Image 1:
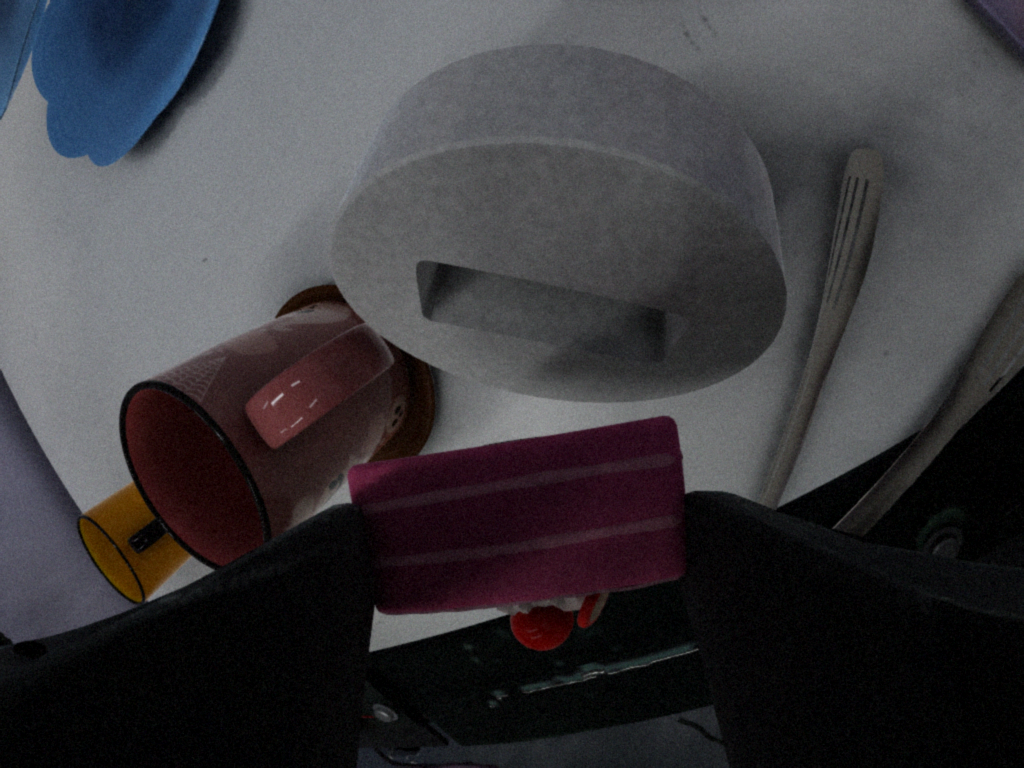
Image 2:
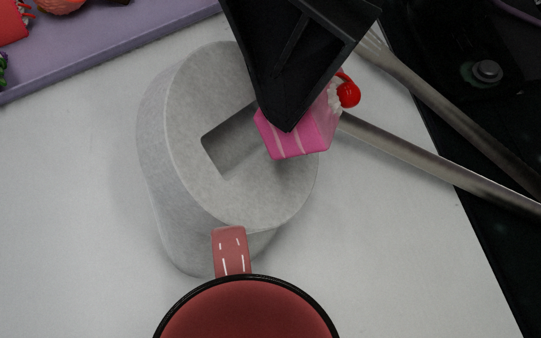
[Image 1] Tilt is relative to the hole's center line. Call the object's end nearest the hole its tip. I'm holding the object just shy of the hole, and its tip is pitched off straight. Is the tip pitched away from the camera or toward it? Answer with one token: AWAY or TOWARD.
TOWARD
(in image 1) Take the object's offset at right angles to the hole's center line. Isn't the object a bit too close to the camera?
Yes
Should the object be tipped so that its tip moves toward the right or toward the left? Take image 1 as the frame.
Its tip should move toward the right.
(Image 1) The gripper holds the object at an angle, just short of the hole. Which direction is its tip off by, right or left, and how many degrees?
Left, 18 degrees
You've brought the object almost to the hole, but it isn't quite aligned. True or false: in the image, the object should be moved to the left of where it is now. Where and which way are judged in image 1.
False
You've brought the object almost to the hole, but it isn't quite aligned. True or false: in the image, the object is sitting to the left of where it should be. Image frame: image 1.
True
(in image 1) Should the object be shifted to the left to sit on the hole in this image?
No
